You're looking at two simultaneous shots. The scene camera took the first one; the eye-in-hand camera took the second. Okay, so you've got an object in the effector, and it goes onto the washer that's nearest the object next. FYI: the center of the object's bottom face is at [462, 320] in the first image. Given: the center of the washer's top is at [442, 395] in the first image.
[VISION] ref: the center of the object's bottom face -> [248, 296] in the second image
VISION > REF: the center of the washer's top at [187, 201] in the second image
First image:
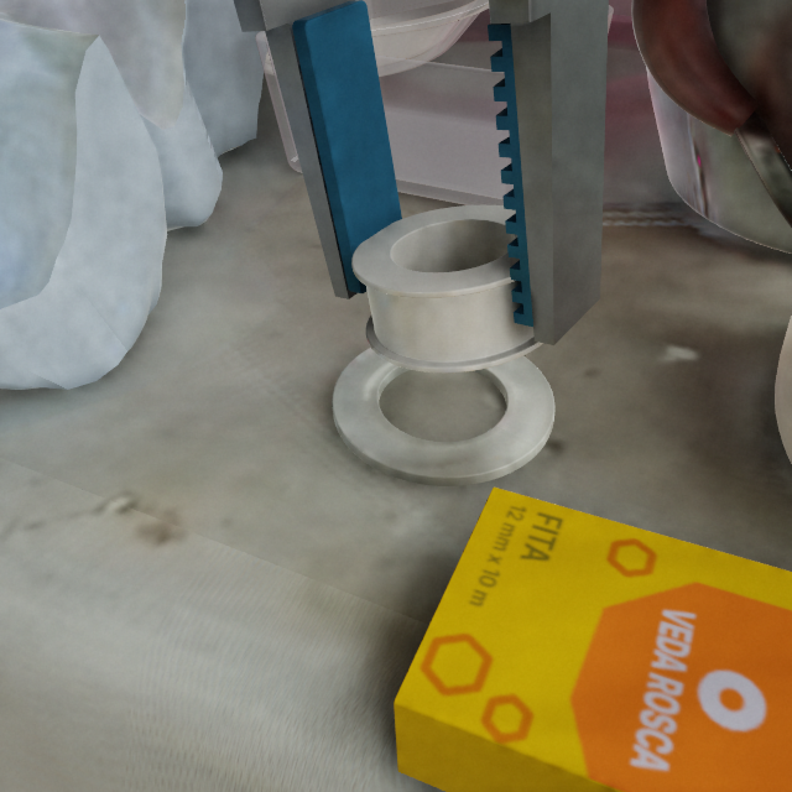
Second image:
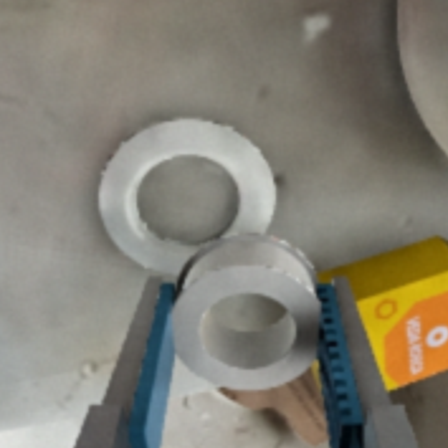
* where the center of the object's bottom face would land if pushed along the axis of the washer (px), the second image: [230, 235]
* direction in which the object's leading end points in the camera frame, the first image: [0.16, 0.82, 0.55]
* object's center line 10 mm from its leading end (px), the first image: [456, 272]

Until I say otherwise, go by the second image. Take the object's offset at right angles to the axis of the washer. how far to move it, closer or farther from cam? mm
closer, 13.9 mm

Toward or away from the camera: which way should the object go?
Toward the camera
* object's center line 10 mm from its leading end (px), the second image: [247, 319]
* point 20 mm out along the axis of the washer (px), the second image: [192, 234]
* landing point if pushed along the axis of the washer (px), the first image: [459, 447]

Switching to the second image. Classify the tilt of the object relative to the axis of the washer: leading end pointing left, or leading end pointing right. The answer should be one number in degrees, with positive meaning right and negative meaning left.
9

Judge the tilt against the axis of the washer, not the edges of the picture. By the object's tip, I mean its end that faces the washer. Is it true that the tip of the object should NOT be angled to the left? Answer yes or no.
no
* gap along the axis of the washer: 33.1 mm

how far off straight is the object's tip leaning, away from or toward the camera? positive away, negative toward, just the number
+3°

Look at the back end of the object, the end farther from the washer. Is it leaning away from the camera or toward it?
Toward it

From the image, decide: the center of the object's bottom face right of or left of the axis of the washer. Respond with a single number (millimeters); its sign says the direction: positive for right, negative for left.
10.2

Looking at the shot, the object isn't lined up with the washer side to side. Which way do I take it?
Left
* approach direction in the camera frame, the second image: [-0.20, -0.40, 0.90]
